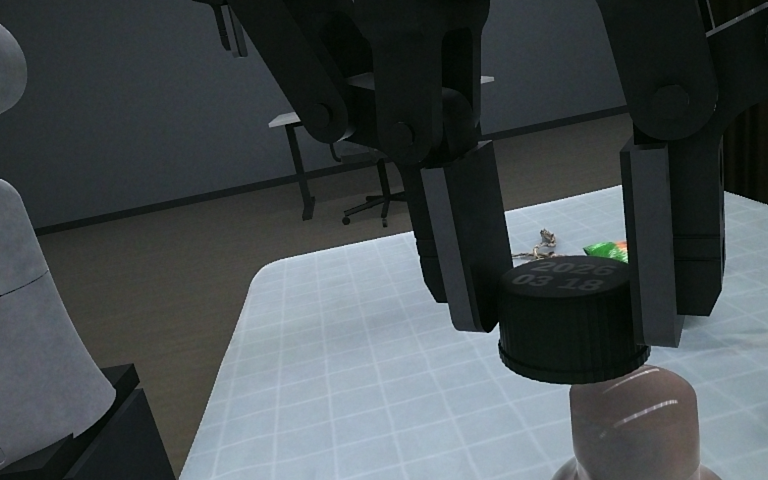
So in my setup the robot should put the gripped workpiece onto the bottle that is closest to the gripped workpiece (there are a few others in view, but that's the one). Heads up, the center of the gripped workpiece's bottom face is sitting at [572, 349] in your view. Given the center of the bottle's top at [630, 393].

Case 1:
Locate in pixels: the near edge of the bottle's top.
[636, 431]

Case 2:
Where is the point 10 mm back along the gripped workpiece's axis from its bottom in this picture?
[567, 305]

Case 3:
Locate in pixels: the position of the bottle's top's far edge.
[625, 362]

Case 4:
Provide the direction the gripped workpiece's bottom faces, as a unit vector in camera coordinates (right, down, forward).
[0.17, 0.96, 0.24]

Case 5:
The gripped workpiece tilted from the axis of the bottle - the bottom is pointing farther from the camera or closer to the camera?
Closer
